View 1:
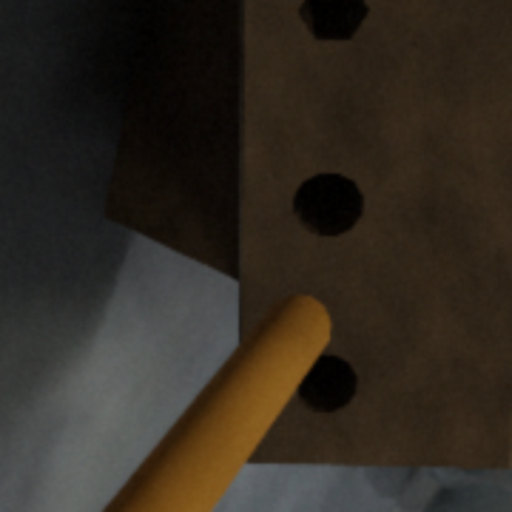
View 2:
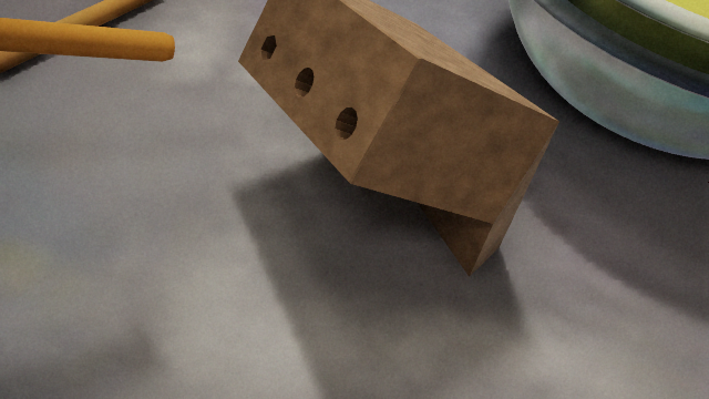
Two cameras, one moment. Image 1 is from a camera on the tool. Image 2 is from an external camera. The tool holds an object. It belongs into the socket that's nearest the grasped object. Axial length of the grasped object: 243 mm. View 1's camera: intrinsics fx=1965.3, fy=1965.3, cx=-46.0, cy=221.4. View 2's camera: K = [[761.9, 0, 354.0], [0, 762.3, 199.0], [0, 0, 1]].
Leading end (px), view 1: [303, 319]
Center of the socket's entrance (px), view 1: [328, 204]
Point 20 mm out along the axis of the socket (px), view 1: [336, 279]
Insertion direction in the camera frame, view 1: [0.13, -0.40, 0.91]
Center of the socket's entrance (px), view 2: [304, 82]
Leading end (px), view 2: [171, 47]
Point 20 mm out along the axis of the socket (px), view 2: [237, 57]
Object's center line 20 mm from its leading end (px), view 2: [79, 40]
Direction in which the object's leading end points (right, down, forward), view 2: [0.88, -0.02, 0.47]
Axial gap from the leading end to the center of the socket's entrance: 35 mm
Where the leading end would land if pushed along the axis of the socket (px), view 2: [292, 91]
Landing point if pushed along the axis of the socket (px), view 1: [293, 183]

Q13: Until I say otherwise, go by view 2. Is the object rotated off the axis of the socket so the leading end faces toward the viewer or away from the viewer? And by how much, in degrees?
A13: 9° toward

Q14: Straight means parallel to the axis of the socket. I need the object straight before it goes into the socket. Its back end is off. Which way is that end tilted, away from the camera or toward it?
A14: Away from the camera.

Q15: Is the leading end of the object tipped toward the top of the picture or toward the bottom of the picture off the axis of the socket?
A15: Up

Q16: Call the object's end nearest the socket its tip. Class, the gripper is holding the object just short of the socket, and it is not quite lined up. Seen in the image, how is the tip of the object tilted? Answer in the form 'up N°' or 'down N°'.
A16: up 15°

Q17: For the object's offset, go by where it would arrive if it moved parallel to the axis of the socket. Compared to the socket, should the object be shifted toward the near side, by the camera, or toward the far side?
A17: Toward the near side, 3 mm.

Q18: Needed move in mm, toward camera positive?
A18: 3 mm

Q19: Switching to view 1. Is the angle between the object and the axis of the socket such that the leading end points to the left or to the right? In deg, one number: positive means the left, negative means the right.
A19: -16
